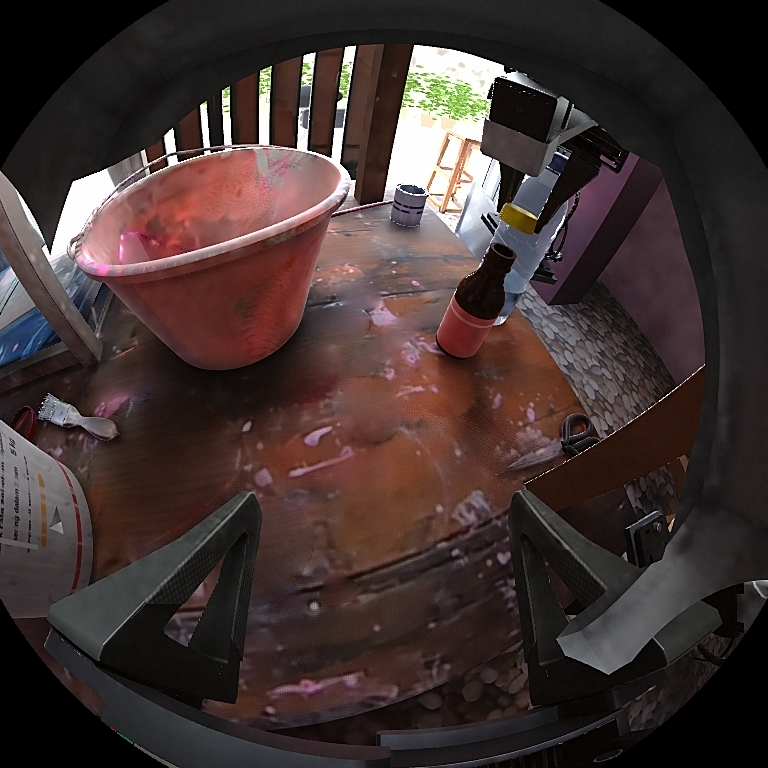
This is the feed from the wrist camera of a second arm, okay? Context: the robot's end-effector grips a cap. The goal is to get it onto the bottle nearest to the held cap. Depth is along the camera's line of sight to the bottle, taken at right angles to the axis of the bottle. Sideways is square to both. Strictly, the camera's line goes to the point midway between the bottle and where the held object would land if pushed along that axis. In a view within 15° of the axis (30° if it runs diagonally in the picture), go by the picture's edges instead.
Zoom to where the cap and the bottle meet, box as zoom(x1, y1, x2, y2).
zoom(460, 180, 560, 280)
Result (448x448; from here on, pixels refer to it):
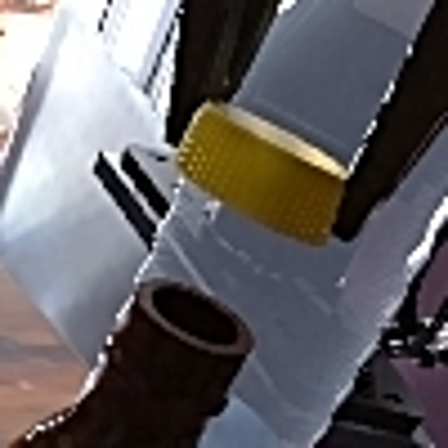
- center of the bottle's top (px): (195, 315)

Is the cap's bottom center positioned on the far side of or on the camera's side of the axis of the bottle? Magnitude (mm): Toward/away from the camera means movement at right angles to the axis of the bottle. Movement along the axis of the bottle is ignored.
2.1 mm to the camera's side
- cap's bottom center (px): (249, 202)

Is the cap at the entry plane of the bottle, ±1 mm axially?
no
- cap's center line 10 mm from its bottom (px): (272, 156)
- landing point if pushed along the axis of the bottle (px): (192, 319)
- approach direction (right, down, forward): [-0.16, 0.53, 0.83]
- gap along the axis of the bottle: 27.5 mm

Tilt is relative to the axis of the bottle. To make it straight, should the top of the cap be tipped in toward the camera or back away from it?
It should be tipped 10 degrees in toward the camera.

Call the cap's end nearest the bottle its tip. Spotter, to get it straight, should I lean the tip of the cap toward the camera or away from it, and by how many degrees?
Away from the camera, 10°
